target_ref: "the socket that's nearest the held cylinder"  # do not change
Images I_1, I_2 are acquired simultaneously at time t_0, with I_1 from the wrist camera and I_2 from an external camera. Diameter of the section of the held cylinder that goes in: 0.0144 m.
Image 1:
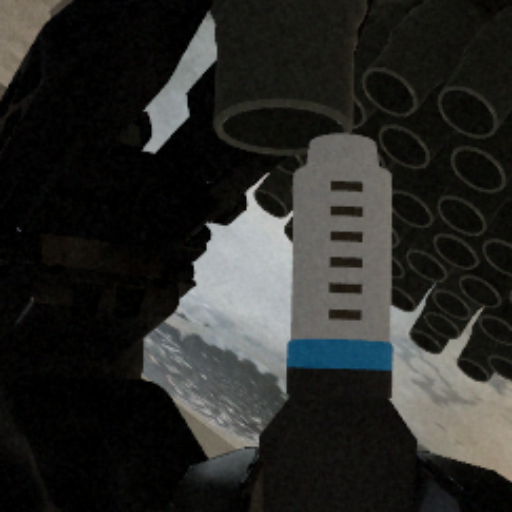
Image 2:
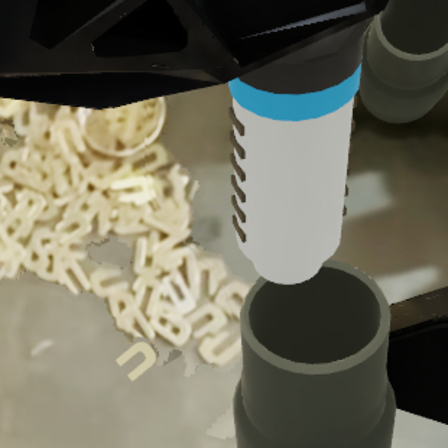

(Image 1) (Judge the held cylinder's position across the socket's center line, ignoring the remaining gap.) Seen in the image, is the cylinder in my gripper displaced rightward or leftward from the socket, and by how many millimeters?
Rightward, 9.1 mm
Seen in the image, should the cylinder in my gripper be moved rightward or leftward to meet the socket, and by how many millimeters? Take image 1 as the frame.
Leftward, 9.1 mm
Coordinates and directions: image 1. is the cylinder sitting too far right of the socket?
yes
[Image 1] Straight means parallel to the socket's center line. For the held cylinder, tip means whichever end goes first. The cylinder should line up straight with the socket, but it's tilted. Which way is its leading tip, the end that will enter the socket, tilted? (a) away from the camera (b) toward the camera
b
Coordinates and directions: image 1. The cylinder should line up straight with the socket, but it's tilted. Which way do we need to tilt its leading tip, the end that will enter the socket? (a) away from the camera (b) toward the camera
a
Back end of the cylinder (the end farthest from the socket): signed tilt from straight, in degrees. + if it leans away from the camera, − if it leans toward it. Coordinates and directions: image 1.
4°
